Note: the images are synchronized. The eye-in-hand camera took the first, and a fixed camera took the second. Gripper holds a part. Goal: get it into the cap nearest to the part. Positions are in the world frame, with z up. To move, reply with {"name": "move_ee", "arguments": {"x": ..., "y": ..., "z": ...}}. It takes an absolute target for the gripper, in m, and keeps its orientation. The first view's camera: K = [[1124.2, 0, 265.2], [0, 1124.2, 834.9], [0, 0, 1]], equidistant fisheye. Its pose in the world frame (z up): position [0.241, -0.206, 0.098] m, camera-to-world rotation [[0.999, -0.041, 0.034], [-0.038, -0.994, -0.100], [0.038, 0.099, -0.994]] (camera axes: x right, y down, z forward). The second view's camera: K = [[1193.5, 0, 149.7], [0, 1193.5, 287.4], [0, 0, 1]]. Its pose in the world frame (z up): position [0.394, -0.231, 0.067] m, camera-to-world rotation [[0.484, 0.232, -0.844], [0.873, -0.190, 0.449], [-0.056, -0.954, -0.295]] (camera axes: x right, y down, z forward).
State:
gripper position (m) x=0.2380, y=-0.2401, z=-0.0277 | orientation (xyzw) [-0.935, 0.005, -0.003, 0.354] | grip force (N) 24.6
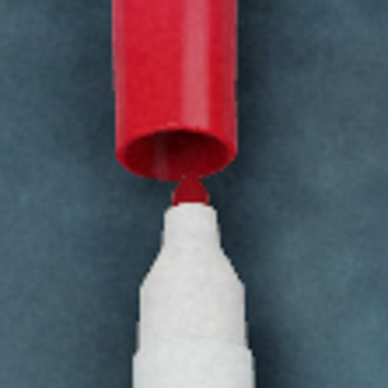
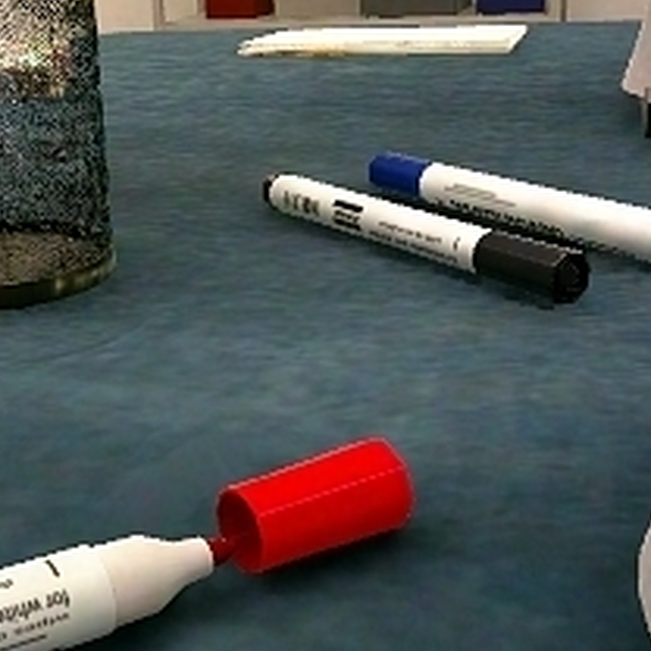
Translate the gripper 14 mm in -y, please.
{"name": "move_ee", "arguments": {"x": 0.2380, "y": -0.2541, "z": -0.0277}}
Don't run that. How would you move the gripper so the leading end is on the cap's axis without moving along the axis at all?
{"name": "move_ee", "arguments": {"x": 0.2363, "y": -0.2401, "z": -0.0262}}
